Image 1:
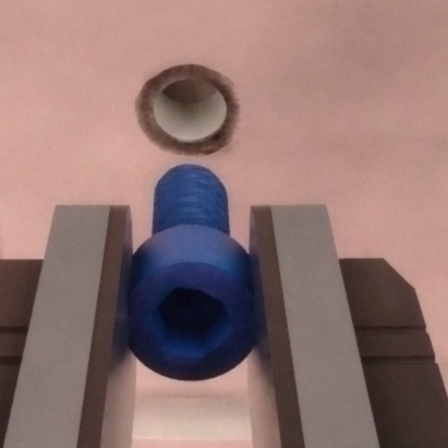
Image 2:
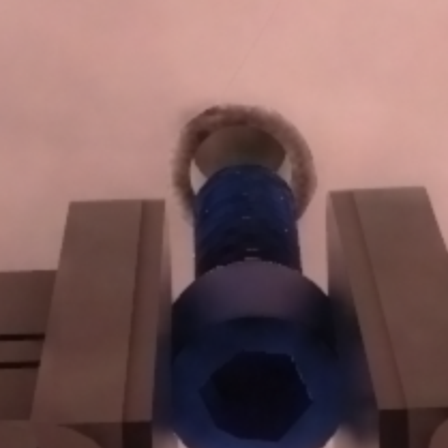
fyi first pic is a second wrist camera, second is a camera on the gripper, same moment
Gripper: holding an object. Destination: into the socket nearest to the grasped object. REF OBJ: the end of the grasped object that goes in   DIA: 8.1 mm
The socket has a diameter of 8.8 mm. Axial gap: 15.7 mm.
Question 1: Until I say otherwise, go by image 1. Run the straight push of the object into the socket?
Not yet. Swing the object's rear end 10 degrees to the far side, pivoting on its leading end. Move the object 2.0 mm to the near side. Then push it straight in.
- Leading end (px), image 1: (190, 197)
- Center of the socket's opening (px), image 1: (189, 111)
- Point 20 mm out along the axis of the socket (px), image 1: (190, 204)
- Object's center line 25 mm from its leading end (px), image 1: (190, 307)
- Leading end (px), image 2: (243, 207)
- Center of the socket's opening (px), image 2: (241, 174)
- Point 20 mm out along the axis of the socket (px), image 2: (245, 248)
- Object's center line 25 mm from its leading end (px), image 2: (254, 373)
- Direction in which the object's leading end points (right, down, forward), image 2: [-0.01, -0.35, 0.93]
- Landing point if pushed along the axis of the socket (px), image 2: (240, 152)
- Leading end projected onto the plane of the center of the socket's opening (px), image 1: (189, 125)
